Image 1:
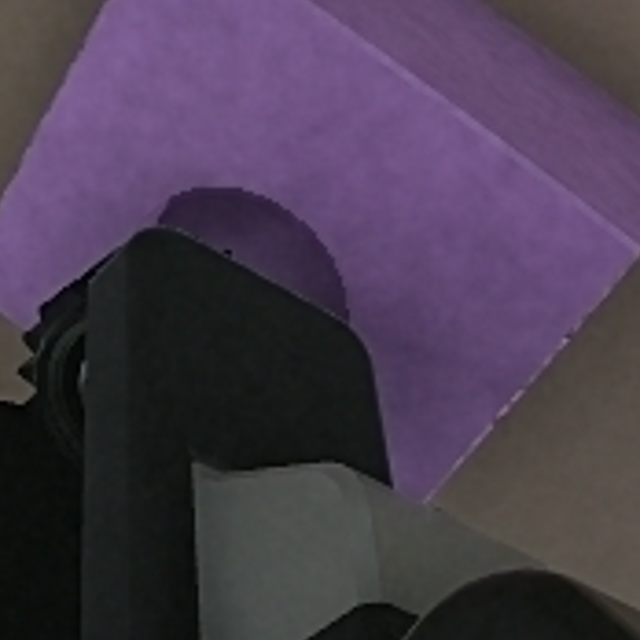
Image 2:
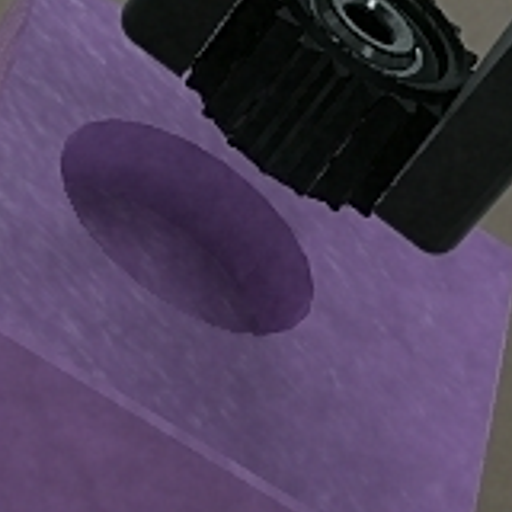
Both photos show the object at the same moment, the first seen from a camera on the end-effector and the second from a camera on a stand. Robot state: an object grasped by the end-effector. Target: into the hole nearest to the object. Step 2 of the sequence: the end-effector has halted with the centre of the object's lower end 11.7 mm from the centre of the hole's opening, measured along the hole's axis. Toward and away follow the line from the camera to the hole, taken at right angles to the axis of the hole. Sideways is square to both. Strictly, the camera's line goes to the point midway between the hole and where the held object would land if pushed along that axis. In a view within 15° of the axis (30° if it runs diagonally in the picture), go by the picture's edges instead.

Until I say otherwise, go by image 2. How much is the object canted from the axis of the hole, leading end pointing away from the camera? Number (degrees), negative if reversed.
-1
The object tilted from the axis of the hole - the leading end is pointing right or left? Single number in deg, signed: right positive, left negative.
0
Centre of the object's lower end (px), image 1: [189, 346]
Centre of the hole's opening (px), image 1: [230, 303]
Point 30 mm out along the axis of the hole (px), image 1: [77, 464]
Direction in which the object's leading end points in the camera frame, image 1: [0.39, -0.41, 0.83]
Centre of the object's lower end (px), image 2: [289, 127]
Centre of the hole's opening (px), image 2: [187, 225]
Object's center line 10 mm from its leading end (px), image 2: [365, 28]
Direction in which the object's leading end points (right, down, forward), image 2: [-0.54, 0.72, 0.43]
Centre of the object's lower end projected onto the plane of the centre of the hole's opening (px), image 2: [205, 238]
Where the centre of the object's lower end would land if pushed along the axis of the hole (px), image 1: [241, 292]
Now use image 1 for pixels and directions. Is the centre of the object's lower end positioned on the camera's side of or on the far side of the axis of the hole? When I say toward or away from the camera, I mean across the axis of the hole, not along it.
Camera's side
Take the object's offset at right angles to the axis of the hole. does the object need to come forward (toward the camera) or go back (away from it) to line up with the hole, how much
back, 1.6 mm
